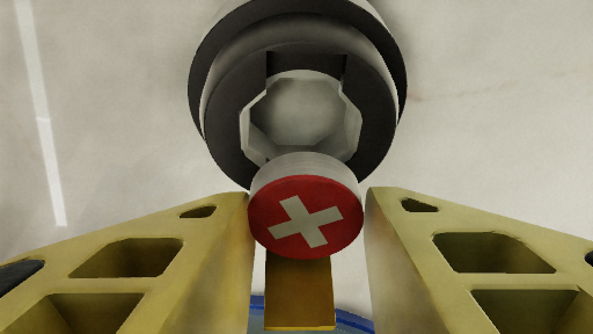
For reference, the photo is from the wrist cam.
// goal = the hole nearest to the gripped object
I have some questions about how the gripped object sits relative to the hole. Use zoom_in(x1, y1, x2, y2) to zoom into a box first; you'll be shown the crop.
zoom_in(100, 10, 420, 330)
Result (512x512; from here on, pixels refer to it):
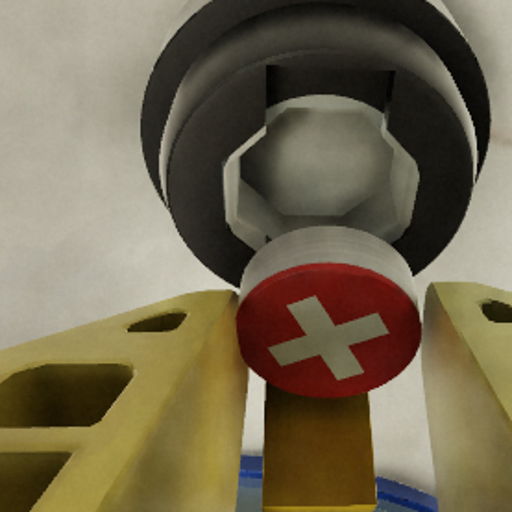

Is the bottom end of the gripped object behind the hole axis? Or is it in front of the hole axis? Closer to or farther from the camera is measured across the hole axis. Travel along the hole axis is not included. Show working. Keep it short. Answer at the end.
Leading end at (327, 293), hole at (321, 188)
Gap along the axis ≈ 11.6 mm
Pushed straight in, it lands at (322, 236)
Its miss has a component of 48.2 px away from the viewer
Scale that way ≈ 5.86 px/mm
Offset = 48.2 / 5.86 = 8.2 mm
So: Behind

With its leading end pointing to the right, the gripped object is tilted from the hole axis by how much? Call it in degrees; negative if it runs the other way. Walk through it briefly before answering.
Leading end at (327, 293)
10 mm back along its center line: (327, 353)
If it were straight, that would be at (332, 355)
The difference has a component of 4.6 px to the left
At about 8.75 px/mm, that's 4.6 / 8.75 = 0.5 mm
Its tail end leans asin(0.5 / 10) = 3° that way, so its leading end points to the right
So: 3

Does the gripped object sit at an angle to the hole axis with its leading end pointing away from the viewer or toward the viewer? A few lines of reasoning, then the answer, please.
If it were straight, the gripped object would be seen about 44° from end-on
It's seen about 43° from end-on
Its tail end leans 44 - 43 = 1° toward the viewer, so its leading end points away from the viewer
So: Away
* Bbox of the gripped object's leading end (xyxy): [240, 223, 414, 352]
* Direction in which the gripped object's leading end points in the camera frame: [0.02, -0.62, 0.78]
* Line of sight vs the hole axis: 34°
